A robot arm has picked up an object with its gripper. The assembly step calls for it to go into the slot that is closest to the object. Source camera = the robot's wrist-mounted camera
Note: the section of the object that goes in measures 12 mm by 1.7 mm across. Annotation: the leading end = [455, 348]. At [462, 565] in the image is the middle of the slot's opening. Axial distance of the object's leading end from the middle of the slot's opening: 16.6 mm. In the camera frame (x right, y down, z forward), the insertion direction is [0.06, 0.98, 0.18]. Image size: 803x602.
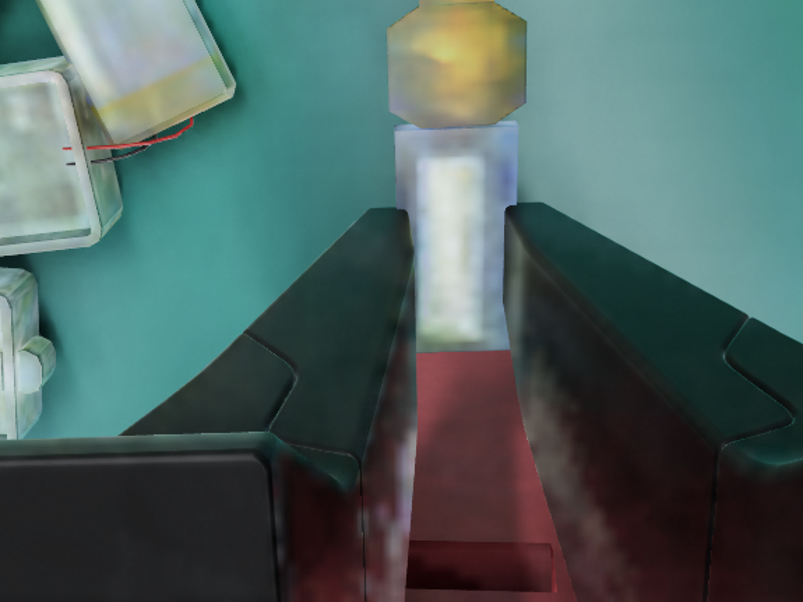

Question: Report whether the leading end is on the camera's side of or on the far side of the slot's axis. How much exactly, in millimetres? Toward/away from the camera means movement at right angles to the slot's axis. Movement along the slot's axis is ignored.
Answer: Far side, 12 mm
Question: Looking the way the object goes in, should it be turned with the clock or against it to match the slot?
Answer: With it
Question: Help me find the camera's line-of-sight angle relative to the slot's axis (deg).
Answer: 54°
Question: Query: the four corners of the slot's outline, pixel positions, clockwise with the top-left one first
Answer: [375, 539], [552, 543], [557, 592], [367, 587]
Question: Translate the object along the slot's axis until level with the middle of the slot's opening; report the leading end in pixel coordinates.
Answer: [462, 492]
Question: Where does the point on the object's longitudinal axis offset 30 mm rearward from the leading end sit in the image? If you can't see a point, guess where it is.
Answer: [454, 82]
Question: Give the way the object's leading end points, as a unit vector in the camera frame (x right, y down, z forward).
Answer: [0.04, 0.94, 0.35]
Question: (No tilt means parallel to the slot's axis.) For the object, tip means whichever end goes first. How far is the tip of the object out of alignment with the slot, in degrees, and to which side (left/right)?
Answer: 2 degrees, left
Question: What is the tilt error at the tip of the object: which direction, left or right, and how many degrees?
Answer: Left, 2°
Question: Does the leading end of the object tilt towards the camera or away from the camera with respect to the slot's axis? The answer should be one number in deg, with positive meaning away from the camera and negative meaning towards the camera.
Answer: 10
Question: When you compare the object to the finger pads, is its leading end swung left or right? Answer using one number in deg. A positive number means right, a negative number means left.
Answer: 0
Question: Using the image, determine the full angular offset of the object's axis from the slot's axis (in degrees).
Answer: 10°
